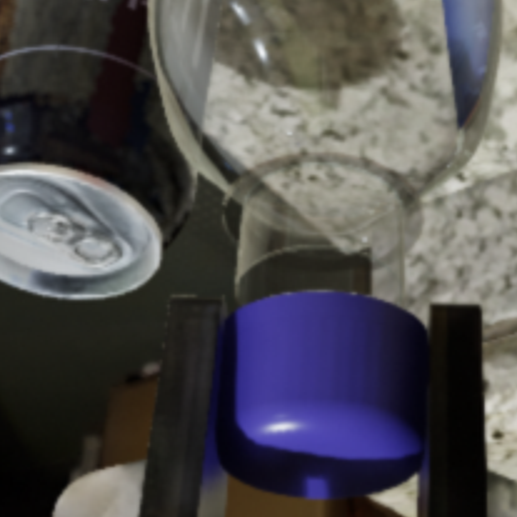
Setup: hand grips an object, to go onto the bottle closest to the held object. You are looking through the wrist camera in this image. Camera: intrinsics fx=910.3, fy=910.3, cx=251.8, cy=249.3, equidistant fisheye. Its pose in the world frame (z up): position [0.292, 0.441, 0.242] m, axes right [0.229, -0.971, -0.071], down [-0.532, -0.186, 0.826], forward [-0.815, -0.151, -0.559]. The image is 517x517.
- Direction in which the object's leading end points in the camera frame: [0.06, -0.84, 0.55]

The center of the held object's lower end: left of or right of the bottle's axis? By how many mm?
Right, 0.7 mm

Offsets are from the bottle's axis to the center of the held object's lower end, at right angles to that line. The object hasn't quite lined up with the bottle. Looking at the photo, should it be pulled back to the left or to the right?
It should be pulled back to the left.

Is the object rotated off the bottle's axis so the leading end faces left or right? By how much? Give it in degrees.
Left, 1 degree
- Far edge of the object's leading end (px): (321, 387)
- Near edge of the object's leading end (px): (325, 288)
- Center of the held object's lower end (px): (323, 343)

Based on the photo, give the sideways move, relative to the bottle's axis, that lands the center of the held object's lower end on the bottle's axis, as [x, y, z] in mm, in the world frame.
[1.4, 1.1, 0.0]
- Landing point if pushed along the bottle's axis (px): (324, 304)
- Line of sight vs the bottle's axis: 59 degrees
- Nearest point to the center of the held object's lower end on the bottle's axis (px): (319, 337)

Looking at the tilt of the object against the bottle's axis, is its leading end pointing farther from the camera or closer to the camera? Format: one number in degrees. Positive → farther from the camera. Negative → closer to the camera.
-1

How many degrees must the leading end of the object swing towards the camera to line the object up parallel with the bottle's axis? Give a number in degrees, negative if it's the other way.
-1
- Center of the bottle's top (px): (320, 298)
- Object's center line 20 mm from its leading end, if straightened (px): (318, 471)

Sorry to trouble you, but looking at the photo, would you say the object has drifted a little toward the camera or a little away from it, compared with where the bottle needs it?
away

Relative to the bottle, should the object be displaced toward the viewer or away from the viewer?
Toward the viewer

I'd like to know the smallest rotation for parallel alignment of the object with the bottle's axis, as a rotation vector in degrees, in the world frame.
[-1, 1, 0]
